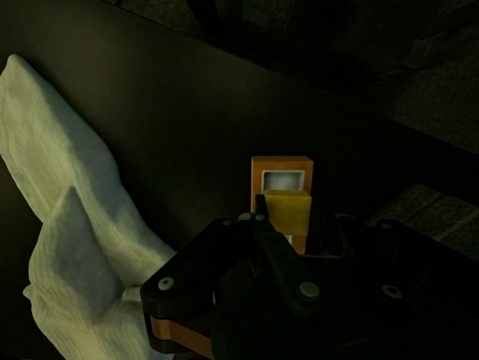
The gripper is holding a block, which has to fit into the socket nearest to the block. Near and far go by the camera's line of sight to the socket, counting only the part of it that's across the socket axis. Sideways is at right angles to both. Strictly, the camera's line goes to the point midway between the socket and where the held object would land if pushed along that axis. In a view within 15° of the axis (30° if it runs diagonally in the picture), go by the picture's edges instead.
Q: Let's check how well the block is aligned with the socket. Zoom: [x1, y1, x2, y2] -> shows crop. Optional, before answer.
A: [230, 140, 330, 240]
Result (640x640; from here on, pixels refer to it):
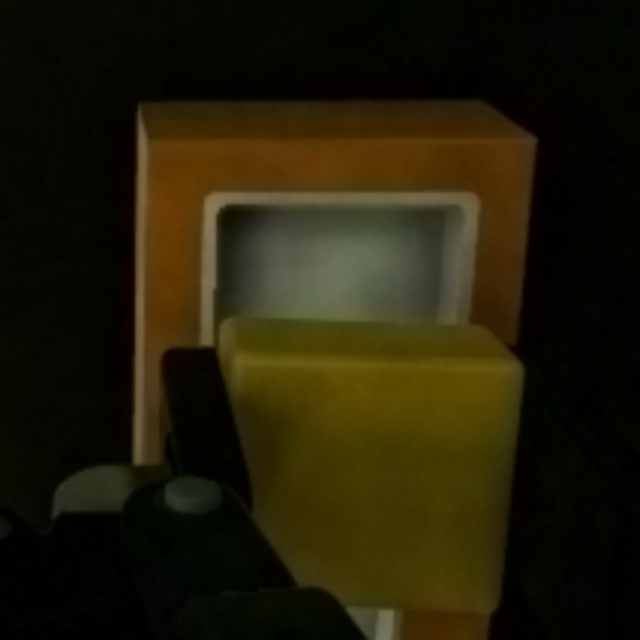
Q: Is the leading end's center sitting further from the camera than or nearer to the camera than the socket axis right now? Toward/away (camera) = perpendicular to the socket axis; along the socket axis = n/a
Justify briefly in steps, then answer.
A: Leading end at [344, 437], socket at [335, 314]
Gap along the axis ≈ 26.0 mm
Pushed straight in, it lands at [310, 359]
Its miss has a component of 30.2 px further from the camera
Scale that way ≈ 6.73 px/mm
Offset = 30.2 / 6.73 = 4.5 mm
So: further
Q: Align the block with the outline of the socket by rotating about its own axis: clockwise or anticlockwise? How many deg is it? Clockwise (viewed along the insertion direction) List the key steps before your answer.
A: Across its leading end, its midline runs from [212, 432] to [477, 442]
Matched to the socket, that would run from [212, 436] to [477, 438]
So it's rolled about 2° clockwise
So: anticlockwise, 2 deg
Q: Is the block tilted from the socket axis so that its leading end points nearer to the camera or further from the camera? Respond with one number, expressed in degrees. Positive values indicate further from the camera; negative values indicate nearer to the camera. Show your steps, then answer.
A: If it were straight, the block would be seen about 27° from end-on
It's seen about 22° from end-on
Its back end leans 27 - 22 = 5° nearer to the camera, so its leading end points further from the camera
So: 5
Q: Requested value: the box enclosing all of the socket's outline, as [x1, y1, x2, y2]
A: [210, 204, 465, 419]
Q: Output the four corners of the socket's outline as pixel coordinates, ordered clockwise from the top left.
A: [217, 204], [465, 204], [447, 419], [210, 419]
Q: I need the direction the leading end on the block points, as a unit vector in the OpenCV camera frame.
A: [0.02, -0.22, 0.97]
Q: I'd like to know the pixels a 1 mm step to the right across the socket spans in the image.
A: 7.4
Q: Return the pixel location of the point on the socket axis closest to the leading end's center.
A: [373, 387]
